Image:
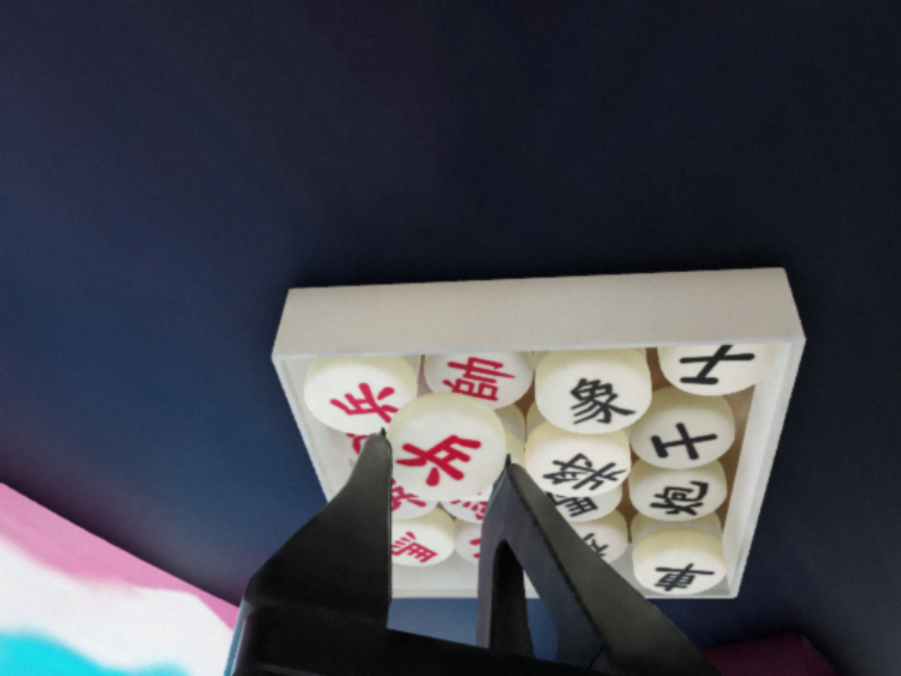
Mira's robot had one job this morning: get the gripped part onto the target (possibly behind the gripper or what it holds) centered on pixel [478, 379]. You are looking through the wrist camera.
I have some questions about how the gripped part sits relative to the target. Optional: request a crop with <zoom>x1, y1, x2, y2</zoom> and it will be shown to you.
<zoom>330, 250, 640, 560</zoom>
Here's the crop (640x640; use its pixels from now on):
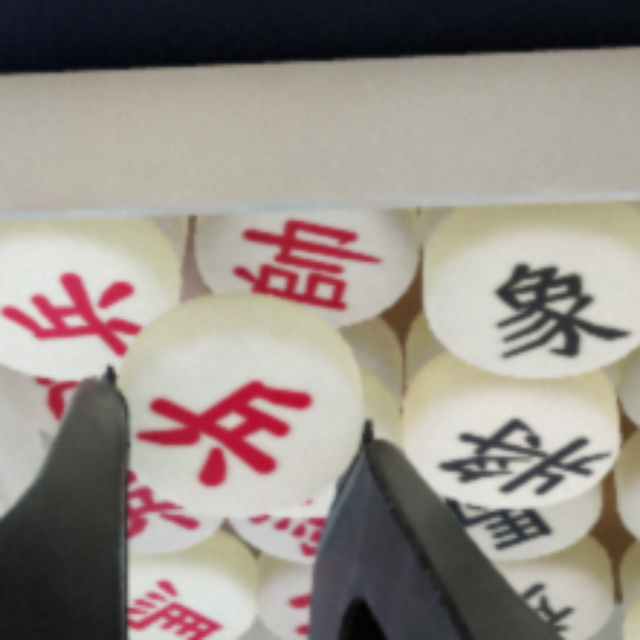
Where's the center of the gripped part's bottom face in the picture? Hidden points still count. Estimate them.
(238, 378)
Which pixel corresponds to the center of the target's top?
(305, 266)
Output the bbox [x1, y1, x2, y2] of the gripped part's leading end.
[118, 284, 357, 465]
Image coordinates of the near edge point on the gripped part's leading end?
(241, 284)
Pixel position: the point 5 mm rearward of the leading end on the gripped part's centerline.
(238, 409)
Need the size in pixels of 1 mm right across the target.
8.5
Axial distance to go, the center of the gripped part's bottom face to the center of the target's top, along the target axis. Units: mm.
18.4 mm
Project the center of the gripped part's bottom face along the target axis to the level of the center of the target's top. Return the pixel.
(248, 250)
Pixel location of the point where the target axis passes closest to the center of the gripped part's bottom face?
(299, 394)
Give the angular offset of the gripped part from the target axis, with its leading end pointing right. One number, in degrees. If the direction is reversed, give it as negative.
-4
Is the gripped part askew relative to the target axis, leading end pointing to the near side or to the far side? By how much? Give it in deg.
far side, 11°
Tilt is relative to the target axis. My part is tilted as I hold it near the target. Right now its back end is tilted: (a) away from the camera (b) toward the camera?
b
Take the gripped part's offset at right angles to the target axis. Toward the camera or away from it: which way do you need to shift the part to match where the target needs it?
Away
